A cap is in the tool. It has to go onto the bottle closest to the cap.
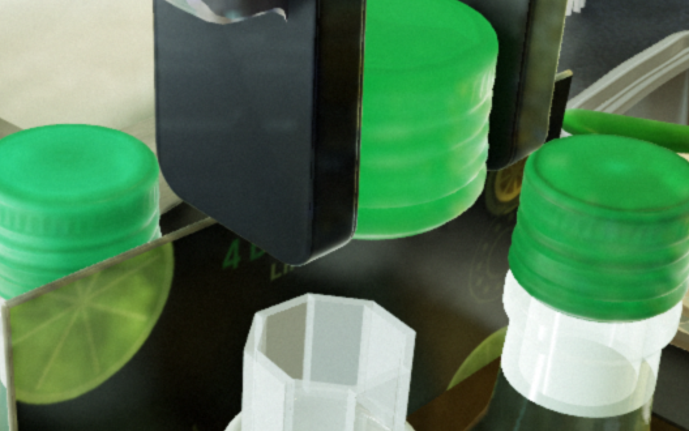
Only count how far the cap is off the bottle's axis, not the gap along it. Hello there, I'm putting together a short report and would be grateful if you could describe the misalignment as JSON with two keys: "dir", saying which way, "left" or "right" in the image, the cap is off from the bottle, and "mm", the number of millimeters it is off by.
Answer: {"dir": "right", "mm": 2.0}
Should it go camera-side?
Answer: No.
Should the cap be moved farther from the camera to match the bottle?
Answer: Yes
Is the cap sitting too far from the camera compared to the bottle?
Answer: No
